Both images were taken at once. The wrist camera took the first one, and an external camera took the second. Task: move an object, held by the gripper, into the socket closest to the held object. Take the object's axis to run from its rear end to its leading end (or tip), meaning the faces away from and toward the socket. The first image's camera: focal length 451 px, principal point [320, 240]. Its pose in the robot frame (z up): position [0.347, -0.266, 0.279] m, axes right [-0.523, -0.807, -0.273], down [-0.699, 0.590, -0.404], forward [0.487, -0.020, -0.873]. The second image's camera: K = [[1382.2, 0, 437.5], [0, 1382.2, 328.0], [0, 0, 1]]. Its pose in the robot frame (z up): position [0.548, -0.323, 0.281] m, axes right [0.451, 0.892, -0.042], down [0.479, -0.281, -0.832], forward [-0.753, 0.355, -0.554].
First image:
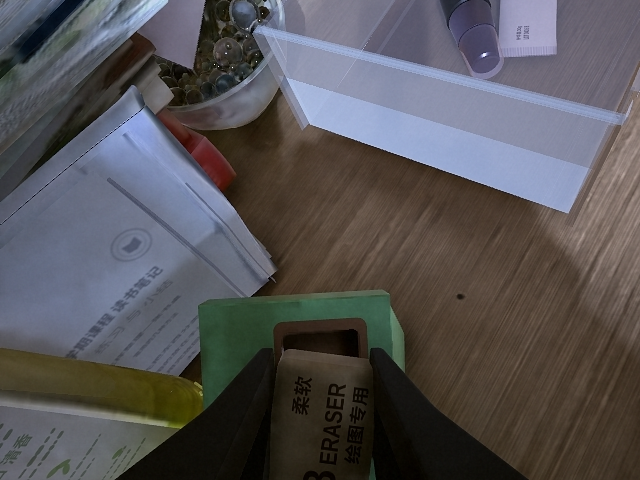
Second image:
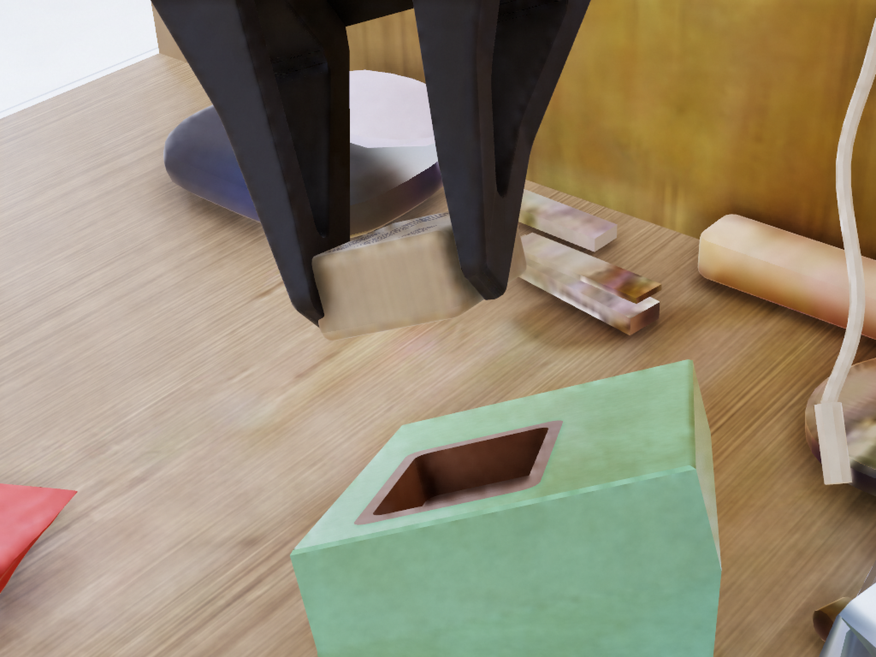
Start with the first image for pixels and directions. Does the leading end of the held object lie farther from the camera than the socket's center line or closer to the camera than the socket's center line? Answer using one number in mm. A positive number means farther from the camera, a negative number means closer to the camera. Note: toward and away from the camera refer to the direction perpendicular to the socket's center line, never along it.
-1
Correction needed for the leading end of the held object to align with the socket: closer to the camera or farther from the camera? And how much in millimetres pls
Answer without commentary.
1 mm farther
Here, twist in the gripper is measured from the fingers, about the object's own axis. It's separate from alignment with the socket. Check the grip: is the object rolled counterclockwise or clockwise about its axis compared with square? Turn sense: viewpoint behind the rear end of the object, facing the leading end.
Clockwise
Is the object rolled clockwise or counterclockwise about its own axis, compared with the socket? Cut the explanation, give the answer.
Clockwise
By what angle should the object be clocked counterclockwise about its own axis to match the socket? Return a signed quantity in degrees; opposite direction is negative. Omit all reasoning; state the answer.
10
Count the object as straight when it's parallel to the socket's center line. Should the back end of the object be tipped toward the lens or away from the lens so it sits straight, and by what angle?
Away from the lens, 2°
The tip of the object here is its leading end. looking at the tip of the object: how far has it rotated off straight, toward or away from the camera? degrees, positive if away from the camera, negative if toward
+2°
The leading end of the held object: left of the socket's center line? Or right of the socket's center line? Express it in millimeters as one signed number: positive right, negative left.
-2
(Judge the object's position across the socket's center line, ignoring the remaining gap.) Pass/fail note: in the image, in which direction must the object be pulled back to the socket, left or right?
Right
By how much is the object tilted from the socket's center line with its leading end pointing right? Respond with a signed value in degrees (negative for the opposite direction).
1
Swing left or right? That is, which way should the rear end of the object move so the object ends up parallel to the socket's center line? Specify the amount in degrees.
1° right
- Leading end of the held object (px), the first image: [320, 426]
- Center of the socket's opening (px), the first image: [323, 392]
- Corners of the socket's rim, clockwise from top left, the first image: [280, 333], [359, 328], [366, 450], [287, 455]
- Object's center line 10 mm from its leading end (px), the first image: [320, 442]
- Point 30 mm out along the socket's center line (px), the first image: [326, 430]
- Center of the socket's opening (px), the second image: [466, 468]
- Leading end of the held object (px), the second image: [431, 306]
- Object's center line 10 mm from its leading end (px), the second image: [417, 248]
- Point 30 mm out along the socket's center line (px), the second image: [420, 299]
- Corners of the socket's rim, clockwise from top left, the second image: [416, 455], [549, 425], [525, 483], [369, 517]
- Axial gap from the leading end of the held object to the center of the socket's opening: 29 mm
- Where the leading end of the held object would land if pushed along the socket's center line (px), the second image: [474, 467]
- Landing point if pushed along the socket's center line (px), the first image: [318, 390]
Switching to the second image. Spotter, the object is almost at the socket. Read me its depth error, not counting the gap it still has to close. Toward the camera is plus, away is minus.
+1 mm
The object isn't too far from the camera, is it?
No, it isn't.
